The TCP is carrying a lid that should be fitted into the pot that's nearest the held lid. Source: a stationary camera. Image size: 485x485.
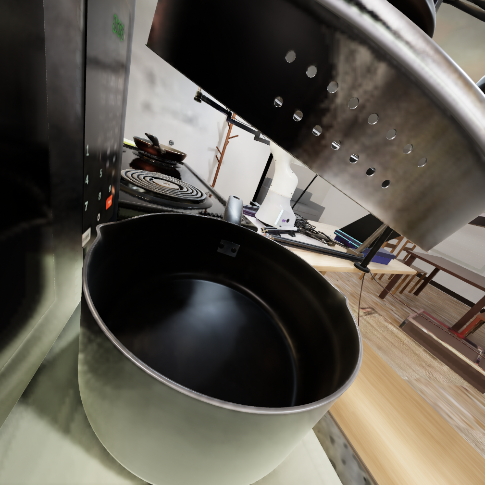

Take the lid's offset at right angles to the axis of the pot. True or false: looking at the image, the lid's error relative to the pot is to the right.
True

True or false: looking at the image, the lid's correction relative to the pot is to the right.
False

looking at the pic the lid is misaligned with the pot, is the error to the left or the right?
to the right

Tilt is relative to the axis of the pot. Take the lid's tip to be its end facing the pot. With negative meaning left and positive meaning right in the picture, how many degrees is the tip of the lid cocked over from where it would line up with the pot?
-14°

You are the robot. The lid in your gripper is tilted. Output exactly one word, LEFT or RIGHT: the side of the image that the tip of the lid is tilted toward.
LEFT

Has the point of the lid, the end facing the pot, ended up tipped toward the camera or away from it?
Away from it

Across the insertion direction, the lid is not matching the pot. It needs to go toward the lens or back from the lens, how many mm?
Toward the lens, 10.6 mm.

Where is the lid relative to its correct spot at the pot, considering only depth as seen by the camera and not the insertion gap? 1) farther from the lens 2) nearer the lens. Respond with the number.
1
